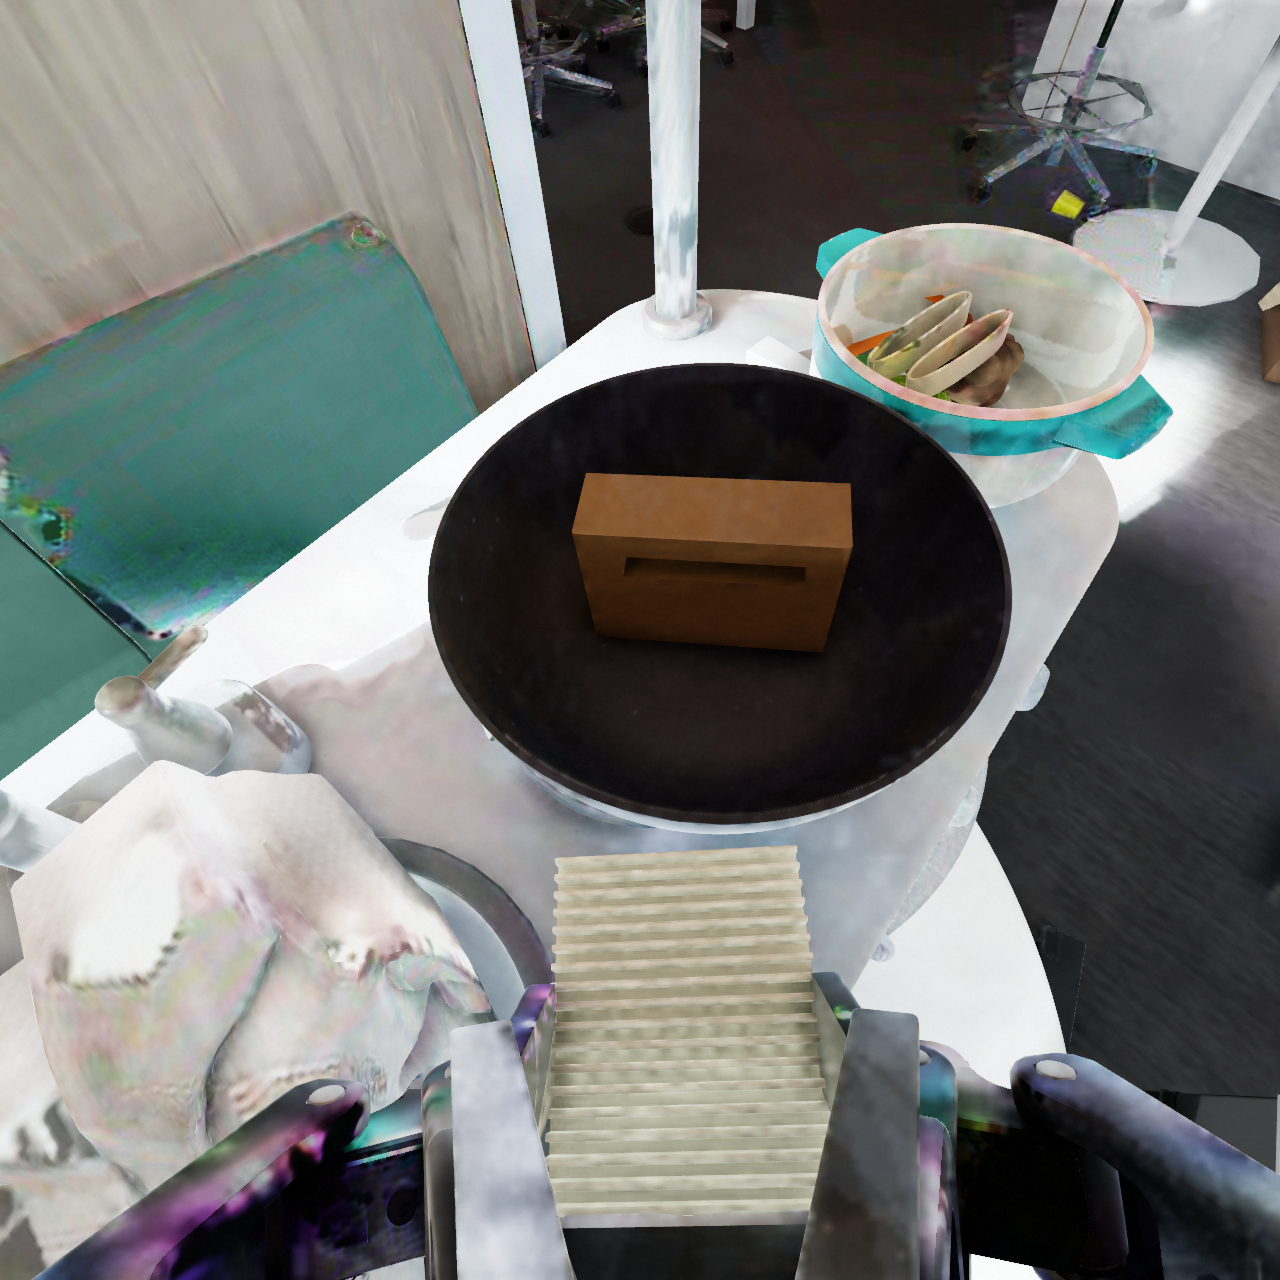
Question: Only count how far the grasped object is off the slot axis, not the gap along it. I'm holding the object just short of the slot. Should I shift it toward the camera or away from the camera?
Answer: I should shift it away from the camera.

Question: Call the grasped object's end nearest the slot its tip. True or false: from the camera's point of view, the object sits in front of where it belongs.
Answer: True

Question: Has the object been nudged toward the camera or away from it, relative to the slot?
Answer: Toward it

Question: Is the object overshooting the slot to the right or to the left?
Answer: left

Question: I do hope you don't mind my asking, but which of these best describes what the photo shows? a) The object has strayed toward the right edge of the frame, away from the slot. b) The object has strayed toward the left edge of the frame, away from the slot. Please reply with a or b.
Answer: b

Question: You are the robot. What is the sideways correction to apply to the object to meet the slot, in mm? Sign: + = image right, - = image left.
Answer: +2.3 mm

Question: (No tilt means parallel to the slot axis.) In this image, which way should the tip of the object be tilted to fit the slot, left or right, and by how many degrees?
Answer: Right, 9 degrees
